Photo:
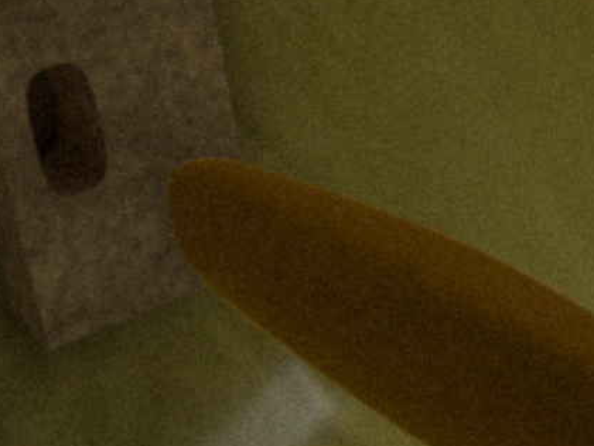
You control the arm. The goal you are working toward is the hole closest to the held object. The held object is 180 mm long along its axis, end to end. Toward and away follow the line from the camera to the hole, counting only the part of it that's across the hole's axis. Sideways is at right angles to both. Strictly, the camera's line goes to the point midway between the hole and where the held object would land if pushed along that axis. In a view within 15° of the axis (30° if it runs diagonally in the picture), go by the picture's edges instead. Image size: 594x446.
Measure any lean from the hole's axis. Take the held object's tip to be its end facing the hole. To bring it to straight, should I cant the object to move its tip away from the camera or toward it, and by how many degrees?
Tip away from the camera, 9.9°
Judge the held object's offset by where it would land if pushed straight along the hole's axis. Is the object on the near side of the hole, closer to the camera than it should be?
No
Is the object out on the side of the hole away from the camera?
Yes
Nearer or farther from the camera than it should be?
farther
